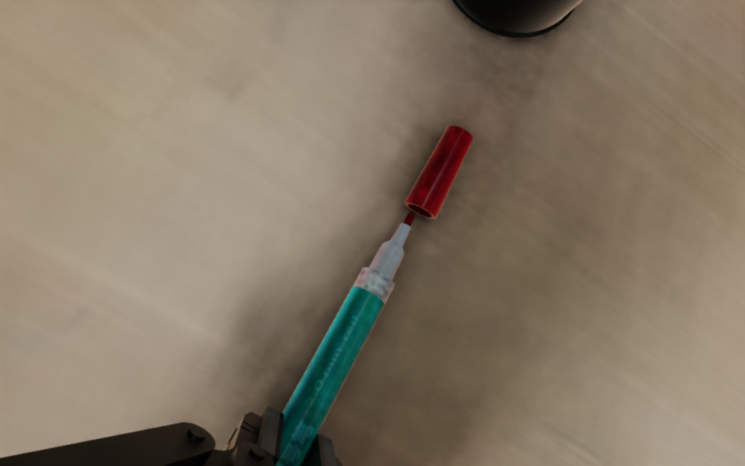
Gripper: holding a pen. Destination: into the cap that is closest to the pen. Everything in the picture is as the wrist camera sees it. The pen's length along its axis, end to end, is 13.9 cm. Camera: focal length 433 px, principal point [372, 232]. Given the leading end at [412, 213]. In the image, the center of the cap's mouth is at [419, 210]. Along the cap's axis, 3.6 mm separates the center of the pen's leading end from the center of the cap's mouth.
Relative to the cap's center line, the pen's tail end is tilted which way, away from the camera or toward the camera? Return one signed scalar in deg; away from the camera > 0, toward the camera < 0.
-12
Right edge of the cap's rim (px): [431, 216]
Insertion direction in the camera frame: [0.47, -0.88, 0.12]
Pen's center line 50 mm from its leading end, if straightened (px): [361, 310]
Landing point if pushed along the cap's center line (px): [416, 206]
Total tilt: 12°
